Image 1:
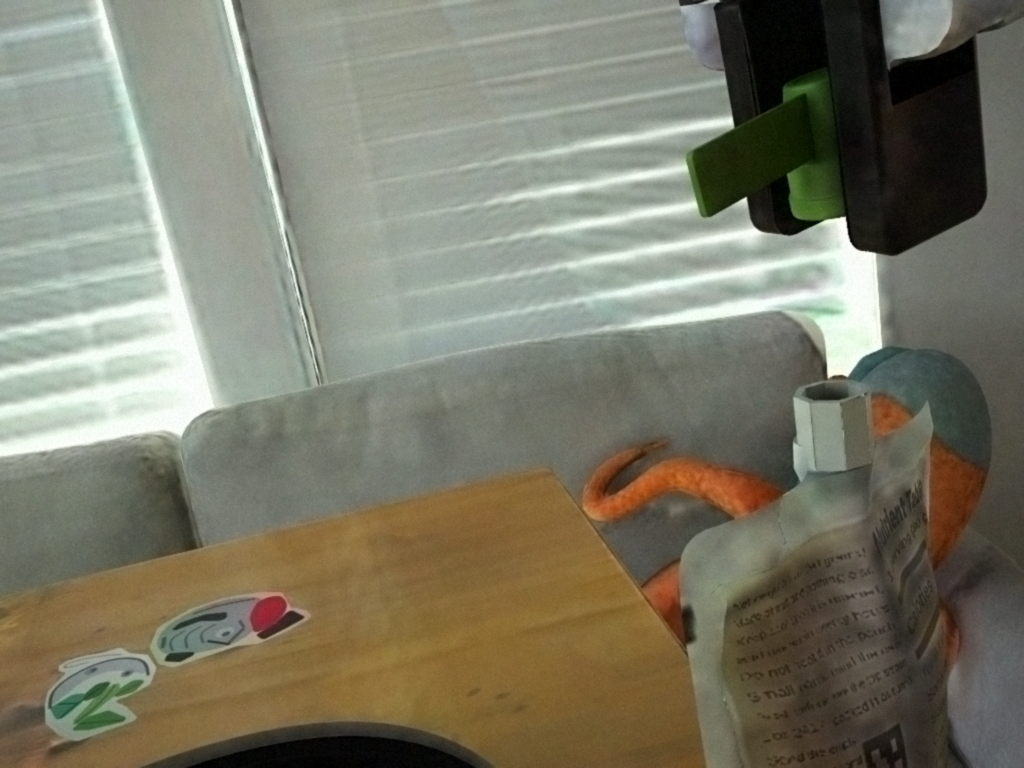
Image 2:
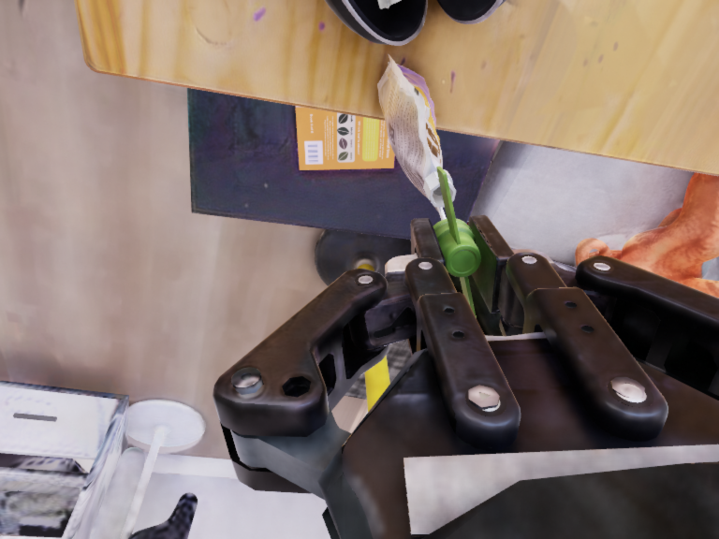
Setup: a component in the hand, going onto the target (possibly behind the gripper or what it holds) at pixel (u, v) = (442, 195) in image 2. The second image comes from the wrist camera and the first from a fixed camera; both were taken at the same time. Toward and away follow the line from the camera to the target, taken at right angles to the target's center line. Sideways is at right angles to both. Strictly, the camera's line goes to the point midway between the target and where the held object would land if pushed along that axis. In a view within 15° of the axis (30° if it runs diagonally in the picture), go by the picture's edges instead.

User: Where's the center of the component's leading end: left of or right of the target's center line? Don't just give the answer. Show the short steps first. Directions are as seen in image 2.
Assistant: Leading end at x=448, y=239, target at x=442, y=195
Gap along the axis ≈ 31.5 mm
Pushed straight on, it lands at x=430, y=201
Its miss has a component of 13.3 px left
Scale that way ≈ 2.29 px/mm
Offset = 13.3 / 2.29 = 5.8 mm
=> left
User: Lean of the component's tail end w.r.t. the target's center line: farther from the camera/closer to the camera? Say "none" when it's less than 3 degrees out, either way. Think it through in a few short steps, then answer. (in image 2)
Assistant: If it were straight, the component would be seen about 37° from end-on
It's seen about 29° from end-on
Its tail end leans 37 - 29 = 8° closer to the camera, so its leading end points farther from the camera
=> closer
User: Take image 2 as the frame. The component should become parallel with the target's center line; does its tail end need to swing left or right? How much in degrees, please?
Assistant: 5 degrees left
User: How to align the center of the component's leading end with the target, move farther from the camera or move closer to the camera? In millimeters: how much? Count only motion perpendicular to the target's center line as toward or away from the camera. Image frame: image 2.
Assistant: 0.2 mm closer
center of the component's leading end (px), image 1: x=852, y=200
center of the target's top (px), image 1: x=831, y=391
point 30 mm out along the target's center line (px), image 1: x=816, y=213
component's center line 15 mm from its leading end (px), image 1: x=832, y=105
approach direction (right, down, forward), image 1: [0.17, 0.95, 0.28]
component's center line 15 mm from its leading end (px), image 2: x=460, y=256
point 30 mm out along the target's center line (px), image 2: x=461, y=230
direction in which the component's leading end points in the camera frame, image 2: [-0.09, -0.46, 0.88]
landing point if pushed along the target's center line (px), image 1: x=866, y=392
